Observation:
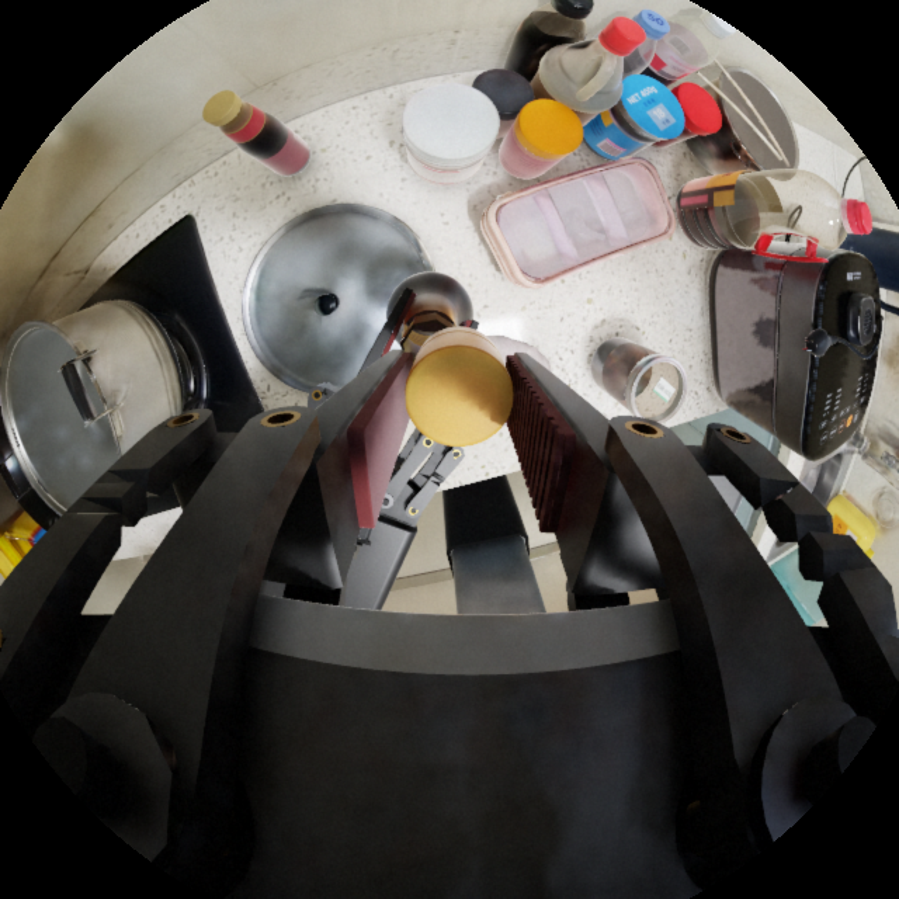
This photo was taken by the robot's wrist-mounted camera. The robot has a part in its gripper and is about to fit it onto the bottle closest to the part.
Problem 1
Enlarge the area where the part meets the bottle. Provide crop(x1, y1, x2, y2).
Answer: crop(380, 270, 550, 440)
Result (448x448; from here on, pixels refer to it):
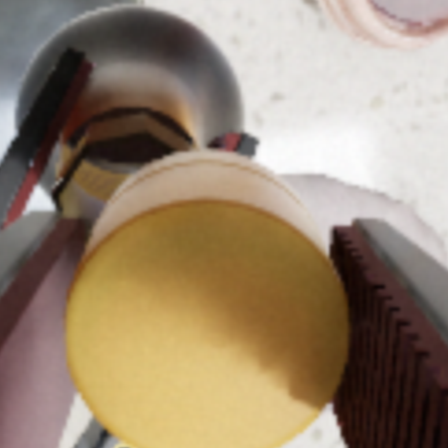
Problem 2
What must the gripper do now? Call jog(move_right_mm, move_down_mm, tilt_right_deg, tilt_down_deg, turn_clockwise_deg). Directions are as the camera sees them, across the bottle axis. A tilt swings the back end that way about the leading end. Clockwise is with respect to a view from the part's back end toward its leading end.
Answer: jog(-10.7, -1.5, 5, -3, 0)
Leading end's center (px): [205, 259]
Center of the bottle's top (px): [131, 208]
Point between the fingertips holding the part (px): [205, 299]
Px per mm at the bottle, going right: 5.7
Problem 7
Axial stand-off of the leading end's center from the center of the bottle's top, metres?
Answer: Hard to tell from nearly end-on: roughly 0.018 to 0.036 m. A side view would help.
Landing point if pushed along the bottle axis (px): [191, 215]
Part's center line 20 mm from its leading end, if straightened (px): [218, 299]
